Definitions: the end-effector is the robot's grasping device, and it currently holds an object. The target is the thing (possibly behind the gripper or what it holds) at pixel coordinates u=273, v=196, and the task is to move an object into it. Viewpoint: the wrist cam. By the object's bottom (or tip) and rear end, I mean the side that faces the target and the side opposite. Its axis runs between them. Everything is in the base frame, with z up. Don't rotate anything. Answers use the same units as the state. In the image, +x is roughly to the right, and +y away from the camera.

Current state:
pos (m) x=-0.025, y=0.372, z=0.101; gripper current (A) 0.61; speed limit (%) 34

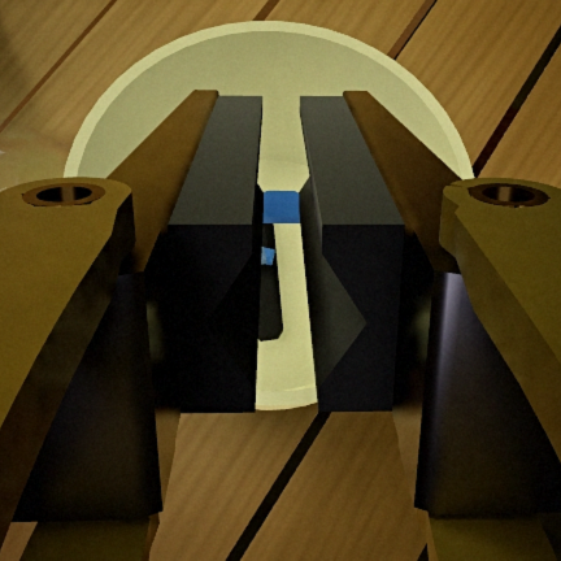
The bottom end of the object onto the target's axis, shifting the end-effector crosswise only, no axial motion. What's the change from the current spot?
x=-0.002, y=0.016, z=0.000
